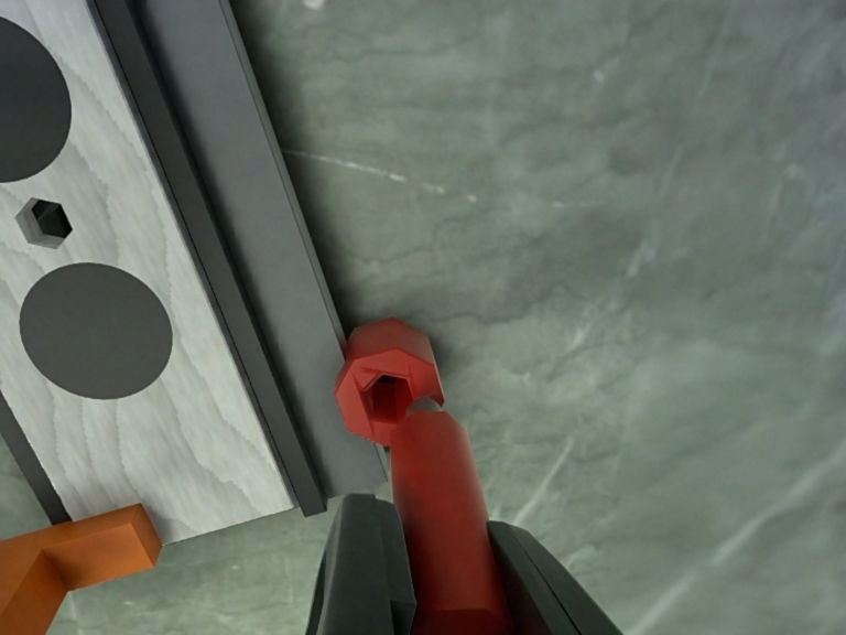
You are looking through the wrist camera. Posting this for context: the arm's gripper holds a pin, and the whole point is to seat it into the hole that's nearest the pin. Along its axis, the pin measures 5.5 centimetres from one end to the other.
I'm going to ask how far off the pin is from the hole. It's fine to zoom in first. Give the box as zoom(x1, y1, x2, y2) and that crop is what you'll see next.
zoom(330, 340, 520, 530)
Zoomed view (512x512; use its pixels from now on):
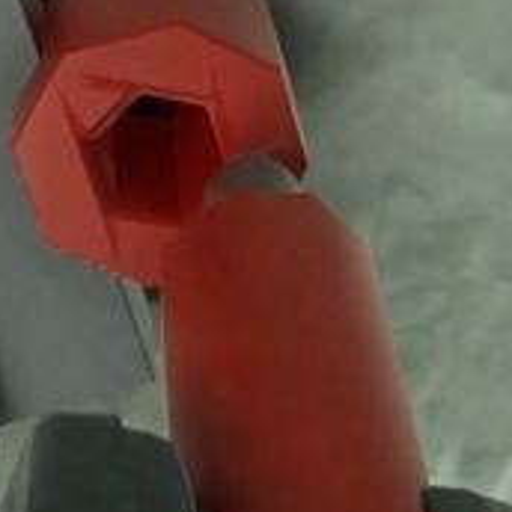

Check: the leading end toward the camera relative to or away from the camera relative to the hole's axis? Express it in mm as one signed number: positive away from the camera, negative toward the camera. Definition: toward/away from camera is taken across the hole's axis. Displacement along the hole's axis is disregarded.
1

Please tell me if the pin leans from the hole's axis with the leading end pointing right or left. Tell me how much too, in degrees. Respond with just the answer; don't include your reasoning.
right, 0.8°

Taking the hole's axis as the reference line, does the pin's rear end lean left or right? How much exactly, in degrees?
left, 0.8°

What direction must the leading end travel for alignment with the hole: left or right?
left

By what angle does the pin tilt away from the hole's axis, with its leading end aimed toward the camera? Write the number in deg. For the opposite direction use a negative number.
0.5

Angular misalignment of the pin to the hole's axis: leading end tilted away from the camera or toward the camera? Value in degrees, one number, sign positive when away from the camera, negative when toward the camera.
-0.5

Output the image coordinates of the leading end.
(249, 177)

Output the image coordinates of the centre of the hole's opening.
(161, 158)

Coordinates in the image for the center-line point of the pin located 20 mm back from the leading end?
(274, 348)

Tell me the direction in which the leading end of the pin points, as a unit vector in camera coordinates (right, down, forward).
[-0.07, -0.36, 0.93]

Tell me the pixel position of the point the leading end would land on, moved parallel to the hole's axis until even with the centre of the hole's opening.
(246, 162)
